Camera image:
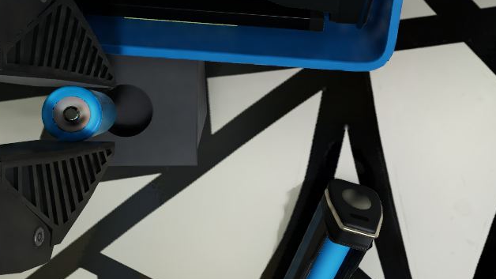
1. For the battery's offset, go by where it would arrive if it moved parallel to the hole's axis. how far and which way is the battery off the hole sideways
12 mm left
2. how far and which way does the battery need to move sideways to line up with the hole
12 mm right
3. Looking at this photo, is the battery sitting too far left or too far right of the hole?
It's sitting too far left.
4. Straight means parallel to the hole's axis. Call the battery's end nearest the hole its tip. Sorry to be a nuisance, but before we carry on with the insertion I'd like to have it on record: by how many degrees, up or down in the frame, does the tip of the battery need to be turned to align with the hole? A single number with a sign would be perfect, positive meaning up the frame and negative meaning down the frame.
+4°
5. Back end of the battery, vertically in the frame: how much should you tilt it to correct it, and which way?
4°, down
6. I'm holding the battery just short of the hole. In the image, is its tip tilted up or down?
Down
